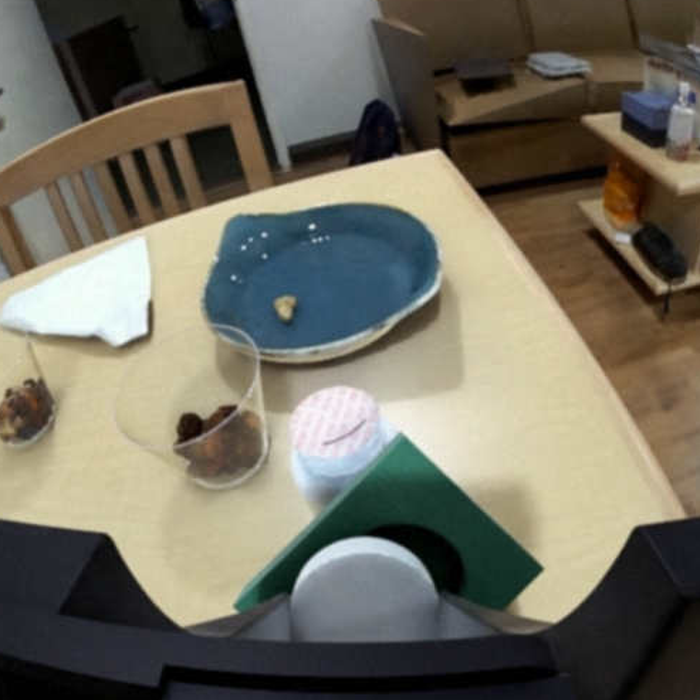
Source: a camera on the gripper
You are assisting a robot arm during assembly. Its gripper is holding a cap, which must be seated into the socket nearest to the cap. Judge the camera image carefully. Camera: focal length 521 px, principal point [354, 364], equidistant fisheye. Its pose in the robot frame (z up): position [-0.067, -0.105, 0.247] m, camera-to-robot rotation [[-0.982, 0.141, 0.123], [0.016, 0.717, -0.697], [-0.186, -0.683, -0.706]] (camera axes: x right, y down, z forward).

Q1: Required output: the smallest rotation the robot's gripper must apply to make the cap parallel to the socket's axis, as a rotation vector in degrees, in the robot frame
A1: [-3, 1, -1]
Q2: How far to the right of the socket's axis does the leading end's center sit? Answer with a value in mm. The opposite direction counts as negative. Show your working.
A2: Leading end at [364, 604], socket at [398, 589]
Gap along the axis ≈ 11.3 mm
Pushed straight in, it lands at [364, 590]
Its miss has a component of 34.5 px to the left
Scale that way ≈ 3.03 px/mm
Offset = 34.5 / 3.03 = 11.4 mm
Answer: -11.4
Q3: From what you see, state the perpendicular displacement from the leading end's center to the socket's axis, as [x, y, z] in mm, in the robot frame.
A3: [-11.3, 0.0, -1.6]
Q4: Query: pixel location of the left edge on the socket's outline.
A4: [329, 593]
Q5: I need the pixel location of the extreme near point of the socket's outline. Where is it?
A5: [394, 523]
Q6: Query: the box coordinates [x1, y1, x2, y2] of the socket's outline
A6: [329, 523, 467, 648]
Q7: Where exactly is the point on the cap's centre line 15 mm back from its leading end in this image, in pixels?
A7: [364, 622]
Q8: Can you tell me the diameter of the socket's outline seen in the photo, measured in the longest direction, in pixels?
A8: 139 px
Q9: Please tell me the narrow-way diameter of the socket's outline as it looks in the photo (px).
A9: 124 px
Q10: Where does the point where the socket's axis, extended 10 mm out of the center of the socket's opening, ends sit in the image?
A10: [400, 600]
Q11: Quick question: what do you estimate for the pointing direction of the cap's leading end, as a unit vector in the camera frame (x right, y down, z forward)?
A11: [0.00, 0.09, 1.00]
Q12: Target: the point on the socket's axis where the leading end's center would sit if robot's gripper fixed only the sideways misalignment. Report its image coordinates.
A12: [400, 602]
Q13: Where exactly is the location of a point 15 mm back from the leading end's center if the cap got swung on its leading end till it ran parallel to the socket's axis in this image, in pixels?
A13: [363, 624]
